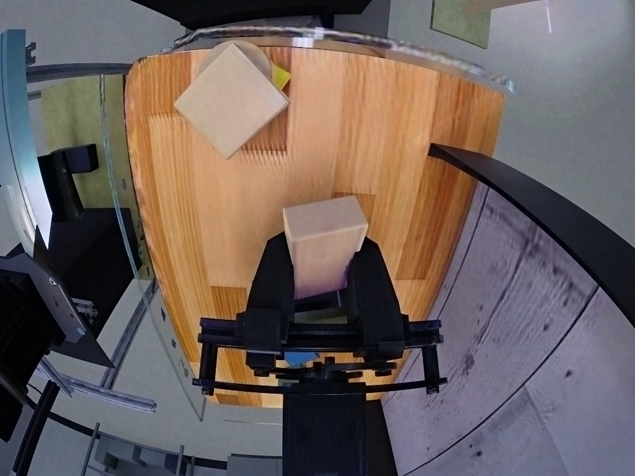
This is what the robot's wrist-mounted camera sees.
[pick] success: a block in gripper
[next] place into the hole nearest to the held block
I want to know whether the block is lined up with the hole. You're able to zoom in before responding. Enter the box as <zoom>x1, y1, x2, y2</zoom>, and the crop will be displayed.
<zoom>220, 180, 400, 360</zoom>
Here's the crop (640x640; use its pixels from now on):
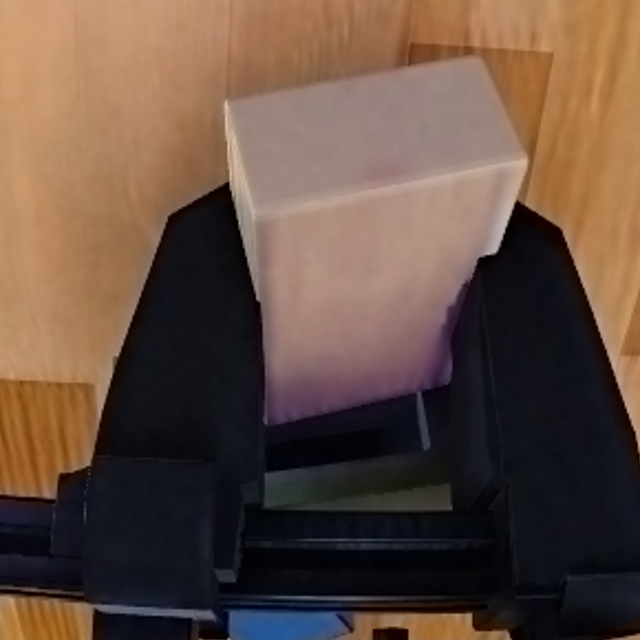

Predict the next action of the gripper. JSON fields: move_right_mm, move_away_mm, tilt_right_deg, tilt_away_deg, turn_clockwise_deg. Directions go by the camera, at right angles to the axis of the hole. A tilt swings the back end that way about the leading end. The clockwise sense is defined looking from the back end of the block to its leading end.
{"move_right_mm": -4.8, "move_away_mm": -4.5, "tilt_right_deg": -8, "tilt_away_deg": 1, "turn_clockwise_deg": 8}

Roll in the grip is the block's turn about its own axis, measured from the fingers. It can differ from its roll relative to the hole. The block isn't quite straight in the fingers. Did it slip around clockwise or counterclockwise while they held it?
It slipped around counterclockwise, 15 degrees.

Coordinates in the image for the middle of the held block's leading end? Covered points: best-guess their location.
(346, 363)

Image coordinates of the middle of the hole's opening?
(327, 413)

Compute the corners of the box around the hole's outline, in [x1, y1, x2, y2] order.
[229, 350, 431, 476]

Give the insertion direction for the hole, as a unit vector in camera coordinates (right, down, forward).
[0.09, 0.53, 0.84]

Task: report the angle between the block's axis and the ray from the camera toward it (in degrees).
24

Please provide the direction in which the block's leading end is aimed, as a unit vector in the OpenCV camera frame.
[-0.05, 0.54, 0.84]

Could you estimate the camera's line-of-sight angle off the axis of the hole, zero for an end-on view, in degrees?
21

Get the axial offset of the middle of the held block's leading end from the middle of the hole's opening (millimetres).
7.1

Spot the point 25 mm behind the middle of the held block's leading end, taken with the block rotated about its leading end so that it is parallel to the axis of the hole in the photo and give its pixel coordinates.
(329, 289)

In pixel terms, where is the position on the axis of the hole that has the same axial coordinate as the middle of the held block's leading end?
(322, 397)

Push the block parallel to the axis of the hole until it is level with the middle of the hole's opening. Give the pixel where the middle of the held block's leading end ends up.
(349, 380)
